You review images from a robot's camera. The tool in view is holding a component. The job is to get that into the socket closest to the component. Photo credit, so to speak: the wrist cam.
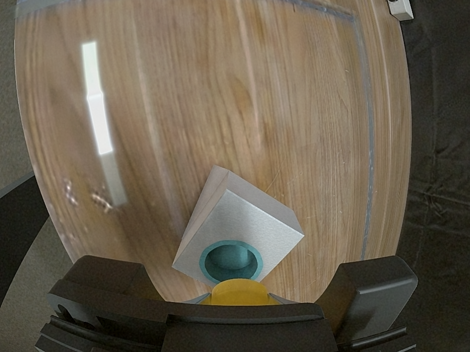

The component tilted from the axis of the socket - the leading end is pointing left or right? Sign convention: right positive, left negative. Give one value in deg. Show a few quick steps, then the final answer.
Leading end at [239, 294]
10 mm back along its center line: [239, 306]
If it were straight, that would be at [239, 305]
The difference has a component of 0.1 px right
At about 1.45 px/mm, that's 0.1 / 1.45 = 0.1 mm
Its tail end leans asin(0.1 / 10) = 1° that way, so its leading end points left
Answer: -1
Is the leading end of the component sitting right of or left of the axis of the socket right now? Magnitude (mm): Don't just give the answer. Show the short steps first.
Leading end at [239, 294], socket at [231, 265]
Gap along the axis ≈ 25.2 mm
Pushed straight in, it lands at [239, 272]
Its miss has a component of 9.0 px right
Scale that way ≈ 1.25 px/mm
Offset = 9.0 / 1.25 = 7.2 mm
Answer: right, 7.2 mm
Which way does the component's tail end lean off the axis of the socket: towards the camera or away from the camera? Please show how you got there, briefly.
If it were straight, the component would be seen about 49° from end-on
It's seen about 56° from end-on
Its tail end leans 56 - 49 = 7° away from the camera, so its leading end points towards the camera
Answer: away
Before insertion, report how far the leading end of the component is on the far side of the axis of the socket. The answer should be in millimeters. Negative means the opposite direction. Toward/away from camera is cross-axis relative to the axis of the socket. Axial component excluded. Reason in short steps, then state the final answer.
Leading end at [239, 294], socket at [231, 265]
Gap along the axis ≈ 25.2 mm
Pushed straight in, it lands at [239, 272]
Its miss has a component of 6.5 px away from the camera
Scale that way ≈ 0.9 px/mm
Offset = 6.5 / 0.9 = 7.2 mm
Answer: 7.2
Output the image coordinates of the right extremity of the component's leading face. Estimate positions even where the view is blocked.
[267, 294]
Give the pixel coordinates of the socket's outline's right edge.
[257, 265]
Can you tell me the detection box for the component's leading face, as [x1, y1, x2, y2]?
[211, 278, 267, 308]
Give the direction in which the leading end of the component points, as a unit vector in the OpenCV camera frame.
[0.01, -0.43, 0.90]
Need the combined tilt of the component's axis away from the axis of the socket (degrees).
7°
